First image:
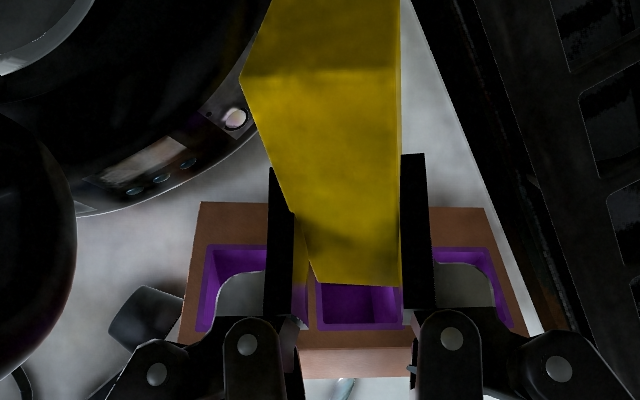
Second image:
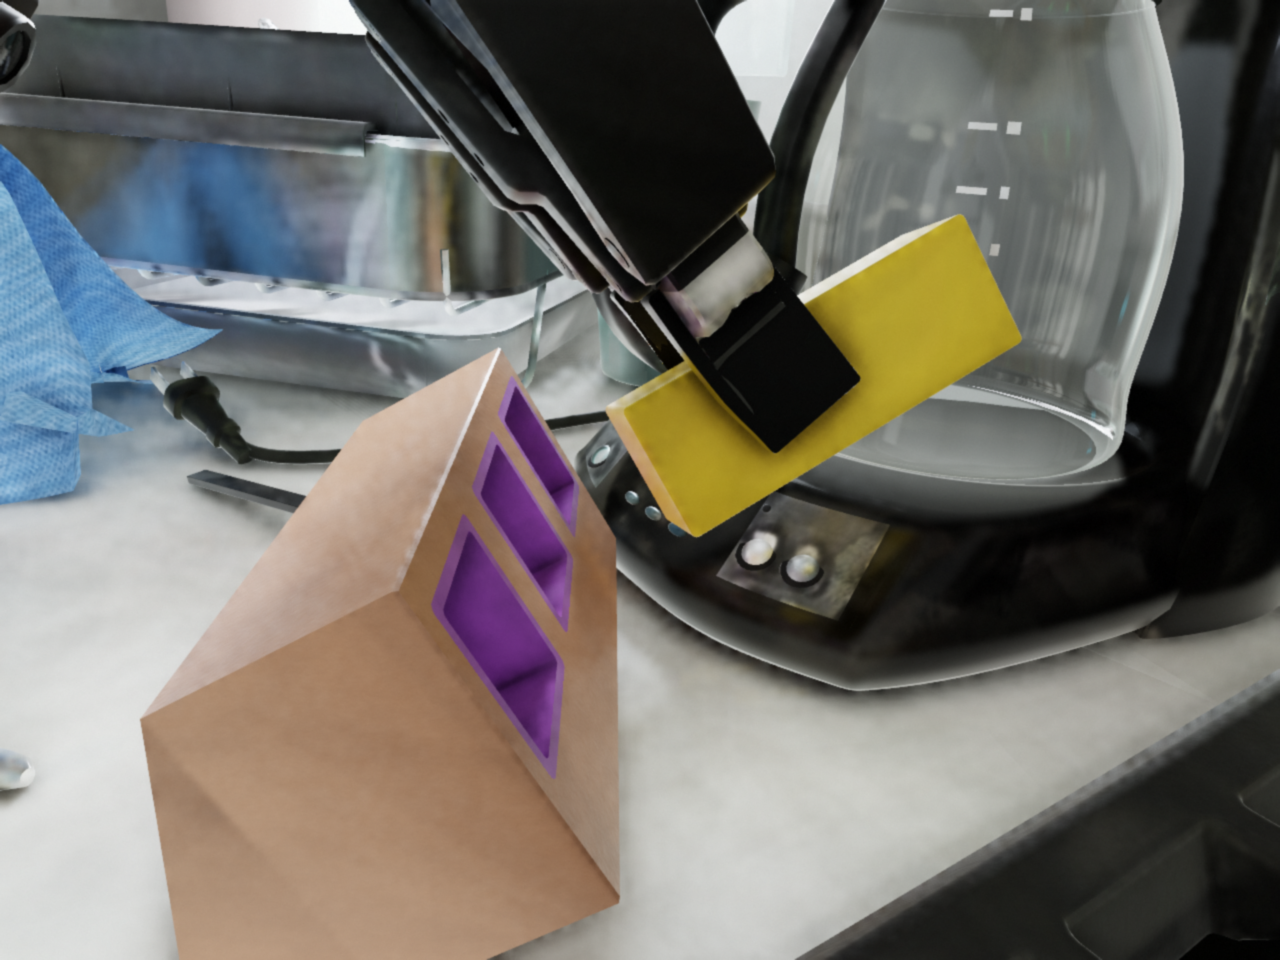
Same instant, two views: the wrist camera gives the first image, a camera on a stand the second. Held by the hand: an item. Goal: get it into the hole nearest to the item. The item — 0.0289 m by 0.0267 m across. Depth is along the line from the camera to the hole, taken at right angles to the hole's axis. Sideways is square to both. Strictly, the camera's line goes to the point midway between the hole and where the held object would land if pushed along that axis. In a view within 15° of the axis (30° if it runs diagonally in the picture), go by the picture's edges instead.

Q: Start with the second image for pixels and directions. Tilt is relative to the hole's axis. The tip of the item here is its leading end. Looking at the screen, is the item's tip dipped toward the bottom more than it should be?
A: Yes
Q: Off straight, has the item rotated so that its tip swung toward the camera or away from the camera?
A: Toward the camera
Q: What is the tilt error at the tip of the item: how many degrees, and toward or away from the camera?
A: 15° toward the camera
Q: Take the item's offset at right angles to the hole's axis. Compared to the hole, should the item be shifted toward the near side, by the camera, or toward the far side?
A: Toward the near side, 3.4 mm.
